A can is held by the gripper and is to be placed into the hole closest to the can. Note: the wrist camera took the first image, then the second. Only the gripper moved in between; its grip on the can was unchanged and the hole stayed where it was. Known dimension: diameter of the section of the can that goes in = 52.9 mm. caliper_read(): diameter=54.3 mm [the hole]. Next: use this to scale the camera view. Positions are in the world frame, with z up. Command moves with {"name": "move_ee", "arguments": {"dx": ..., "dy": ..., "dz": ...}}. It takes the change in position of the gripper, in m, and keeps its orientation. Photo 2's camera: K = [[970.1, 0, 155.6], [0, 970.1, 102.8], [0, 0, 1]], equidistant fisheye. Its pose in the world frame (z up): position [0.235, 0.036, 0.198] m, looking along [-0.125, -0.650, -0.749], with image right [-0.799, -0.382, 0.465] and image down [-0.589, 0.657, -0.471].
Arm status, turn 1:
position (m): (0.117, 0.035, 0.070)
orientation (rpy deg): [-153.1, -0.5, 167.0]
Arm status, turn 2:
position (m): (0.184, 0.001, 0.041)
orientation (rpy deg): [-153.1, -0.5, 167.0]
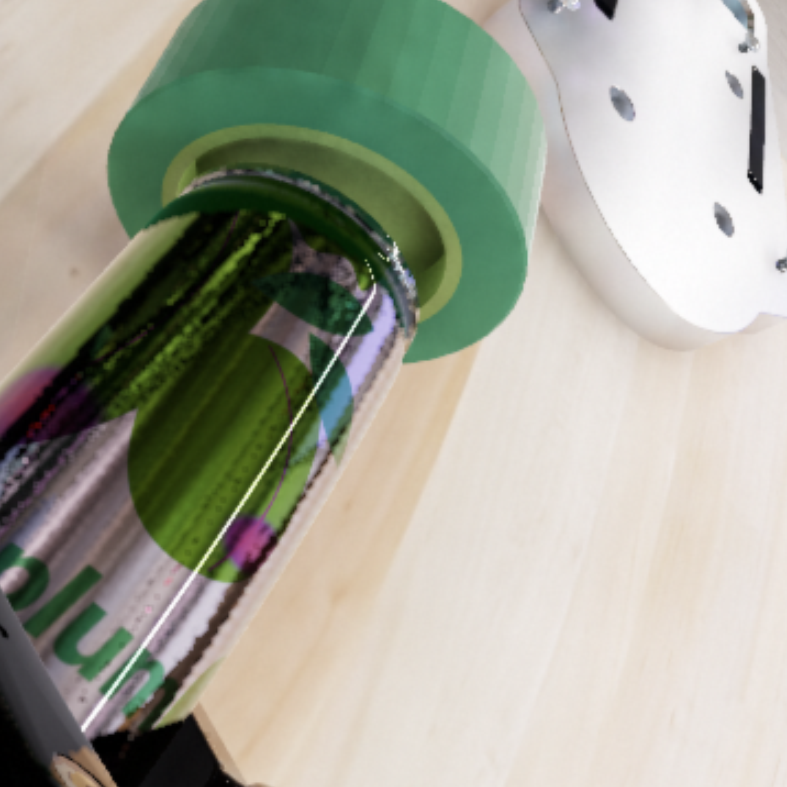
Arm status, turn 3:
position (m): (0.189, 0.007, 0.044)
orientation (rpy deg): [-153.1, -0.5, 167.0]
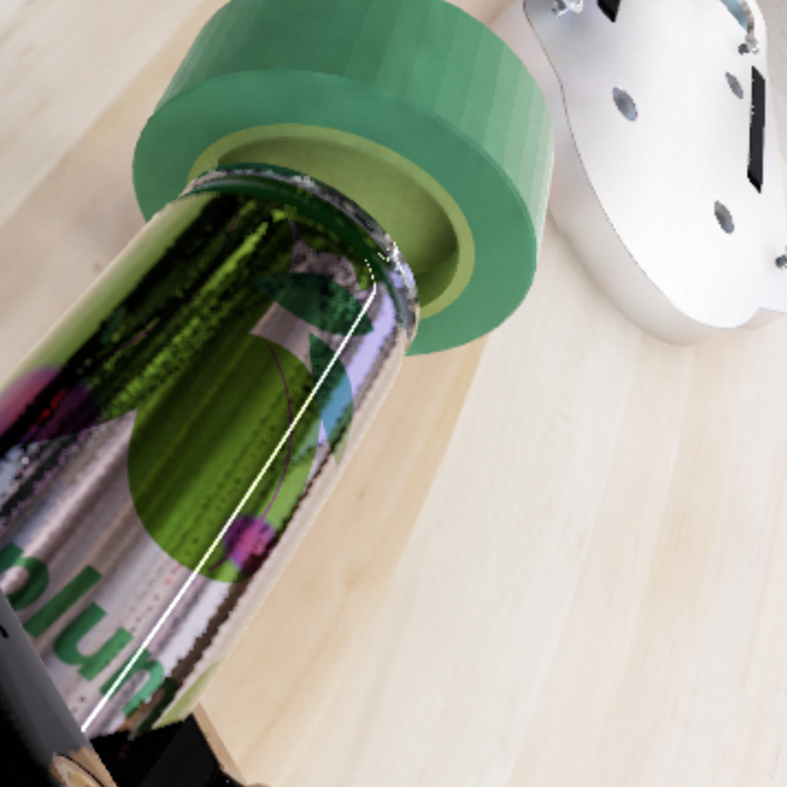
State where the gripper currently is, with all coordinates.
(0.189, 0.007, 0.044)
